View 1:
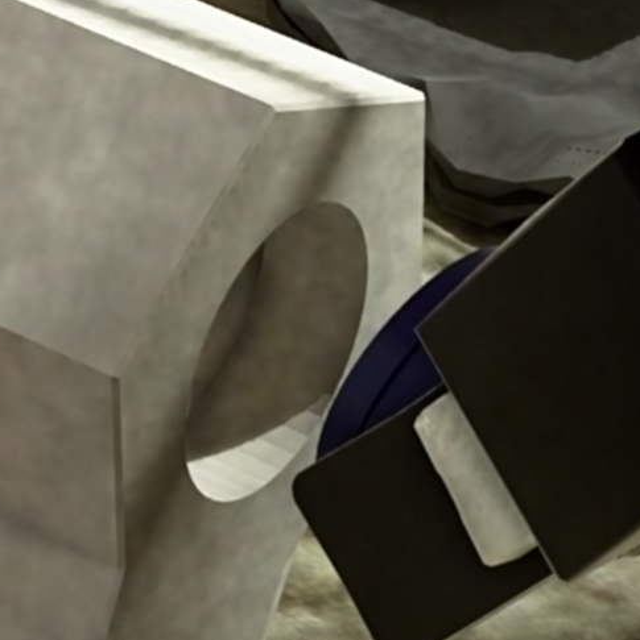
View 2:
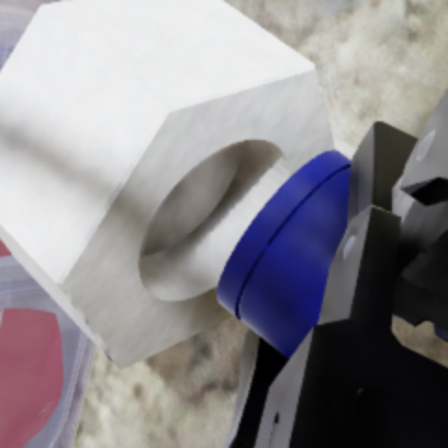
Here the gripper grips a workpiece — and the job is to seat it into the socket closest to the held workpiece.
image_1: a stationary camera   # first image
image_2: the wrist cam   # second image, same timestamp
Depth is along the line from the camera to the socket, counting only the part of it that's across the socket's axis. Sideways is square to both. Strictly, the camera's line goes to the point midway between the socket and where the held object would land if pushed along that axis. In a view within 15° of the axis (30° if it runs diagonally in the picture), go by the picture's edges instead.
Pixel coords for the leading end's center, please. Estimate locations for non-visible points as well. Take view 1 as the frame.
(421, 370)

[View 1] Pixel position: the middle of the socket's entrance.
(278, 352)

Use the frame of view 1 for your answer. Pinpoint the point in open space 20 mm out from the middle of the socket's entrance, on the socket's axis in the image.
(439, 423)

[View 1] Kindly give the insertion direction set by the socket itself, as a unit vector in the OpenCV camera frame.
[-0.82, -0.35, 0.45]

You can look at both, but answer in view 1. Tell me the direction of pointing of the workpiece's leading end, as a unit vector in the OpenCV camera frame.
[-0.72, -0.56, 0.41]

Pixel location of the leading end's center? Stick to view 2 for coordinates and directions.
(281, 228)

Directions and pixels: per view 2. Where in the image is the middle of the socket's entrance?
(217, 221)

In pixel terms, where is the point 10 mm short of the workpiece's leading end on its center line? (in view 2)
(328, 265)

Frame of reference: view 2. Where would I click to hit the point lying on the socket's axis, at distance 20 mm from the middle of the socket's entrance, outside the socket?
(295, 289)

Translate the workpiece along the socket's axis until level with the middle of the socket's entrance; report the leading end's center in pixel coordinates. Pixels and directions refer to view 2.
(231, 185)

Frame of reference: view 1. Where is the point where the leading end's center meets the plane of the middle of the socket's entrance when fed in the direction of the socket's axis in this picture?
(318, 324)

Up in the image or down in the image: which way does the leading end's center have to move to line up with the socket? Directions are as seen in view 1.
down

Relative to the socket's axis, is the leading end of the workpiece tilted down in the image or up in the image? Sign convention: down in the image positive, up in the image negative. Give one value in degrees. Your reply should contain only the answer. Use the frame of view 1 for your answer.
-14

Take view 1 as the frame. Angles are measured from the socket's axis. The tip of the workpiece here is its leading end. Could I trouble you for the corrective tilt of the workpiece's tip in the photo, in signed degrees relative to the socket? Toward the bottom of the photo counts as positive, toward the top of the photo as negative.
+14°

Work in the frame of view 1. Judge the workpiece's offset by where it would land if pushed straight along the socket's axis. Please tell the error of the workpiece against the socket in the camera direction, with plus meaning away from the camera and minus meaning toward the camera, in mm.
+6.1 mm

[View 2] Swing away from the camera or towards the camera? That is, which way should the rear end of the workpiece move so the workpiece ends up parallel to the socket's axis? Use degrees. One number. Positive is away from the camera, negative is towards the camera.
-14
